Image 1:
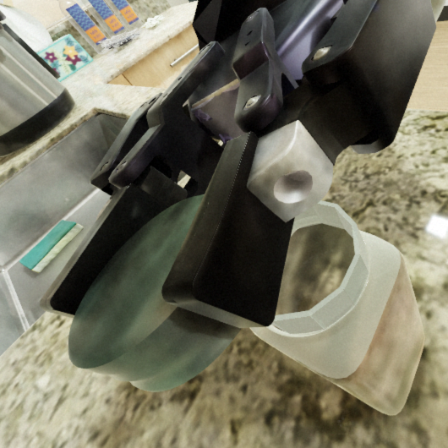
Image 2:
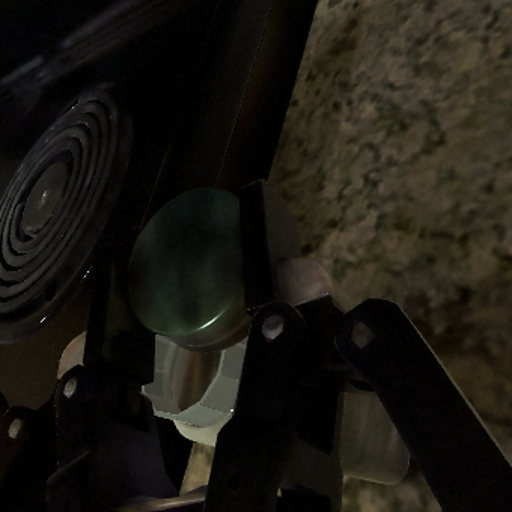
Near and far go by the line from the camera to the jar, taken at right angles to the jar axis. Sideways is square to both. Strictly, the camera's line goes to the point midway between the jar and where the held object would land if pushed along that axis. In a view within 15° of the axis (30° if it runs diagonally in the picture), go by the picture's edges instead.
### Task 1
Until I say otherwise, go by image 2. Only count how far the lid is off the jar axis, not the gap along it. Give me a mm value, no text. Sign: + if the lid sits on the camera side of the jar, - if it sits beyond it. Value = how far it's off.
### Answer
9.0

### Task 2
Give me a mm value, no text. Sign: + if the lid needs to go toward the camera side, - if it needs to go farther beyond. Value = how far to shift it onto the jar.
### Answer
-9.0

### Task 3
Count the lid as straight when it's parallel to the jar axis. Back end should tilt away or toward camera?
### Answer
away

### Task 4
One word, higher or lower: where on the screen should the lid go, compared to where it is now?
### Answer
lower

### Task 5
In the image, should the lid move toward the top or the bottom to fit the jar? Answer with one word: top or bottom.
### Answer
bottom

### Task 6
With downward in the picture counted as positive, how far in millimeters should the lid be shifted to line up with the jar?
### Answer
+25.0 mm
